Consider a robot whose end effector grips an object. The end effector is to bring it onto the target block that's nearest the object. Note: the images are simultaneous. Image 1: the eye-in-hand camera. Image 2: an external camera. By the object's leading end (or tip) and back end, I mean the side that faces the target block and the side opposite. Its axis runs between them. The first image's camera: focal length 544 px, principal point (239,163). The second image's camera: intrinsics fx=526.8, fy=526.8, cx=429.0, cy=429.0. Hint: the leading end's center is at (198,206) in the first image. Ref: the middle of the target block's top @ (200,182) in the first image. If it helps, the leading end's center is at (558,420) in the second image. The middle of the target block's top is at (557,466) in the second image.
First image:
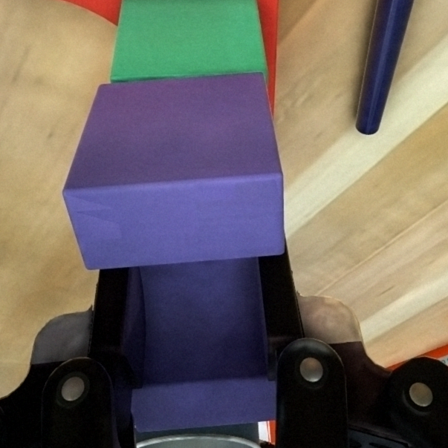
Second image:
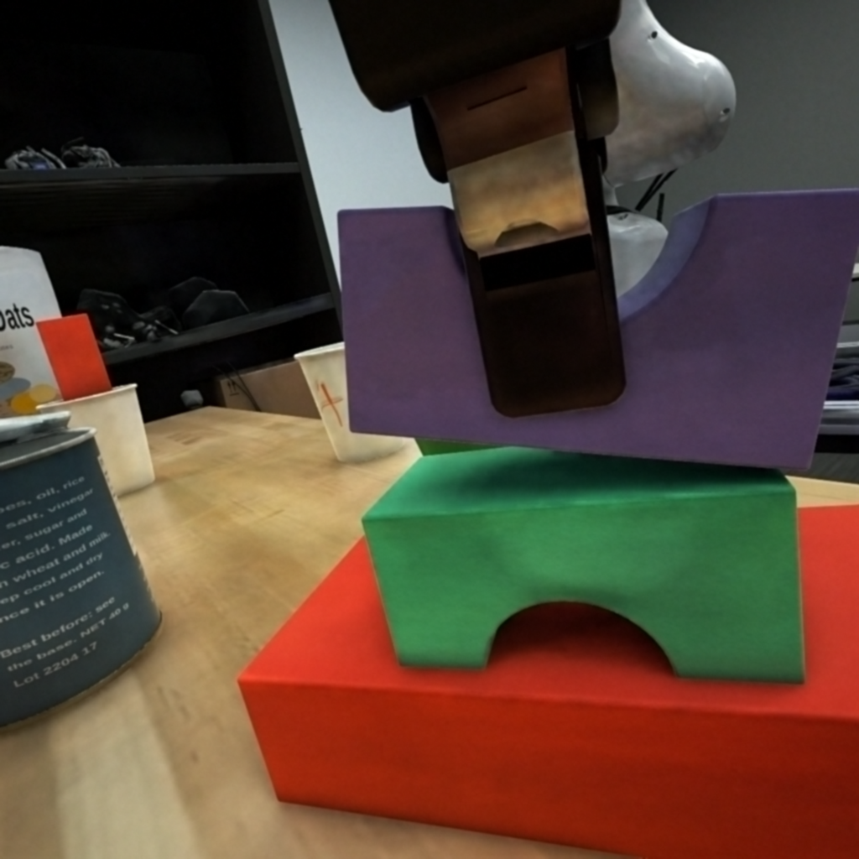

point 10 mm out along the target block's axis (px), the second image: (550,420)
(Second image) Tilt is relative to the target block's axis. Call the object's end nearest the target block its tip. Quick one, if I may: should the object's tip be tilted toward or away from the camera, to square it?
Toward
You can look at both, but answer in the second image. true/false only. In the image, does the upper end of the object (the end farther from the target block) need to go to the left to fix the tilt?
true
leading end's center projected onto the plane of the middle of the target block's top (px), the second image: (565,465)
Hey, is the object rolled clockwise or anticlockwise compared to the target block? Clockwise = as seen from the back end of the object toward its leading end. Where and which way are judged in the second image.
anticlockwise
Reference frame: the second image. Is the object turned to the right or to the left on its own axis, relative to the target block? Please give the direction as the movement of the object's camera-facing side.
right
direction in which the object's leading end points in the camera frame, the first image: [-0.06, -0.57, 0.82]
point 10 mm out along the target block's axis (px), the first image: (200,211)
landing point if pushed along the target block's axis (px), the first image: (198,179)
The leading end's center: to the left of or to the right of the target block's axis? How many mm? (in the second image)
right, 1.6 mm
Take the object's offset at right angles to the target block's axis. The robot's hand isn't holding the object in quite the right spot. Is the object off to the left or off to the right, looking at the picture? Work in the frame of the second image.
It's off to the right.
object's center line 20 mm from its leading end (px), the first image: (198,261)
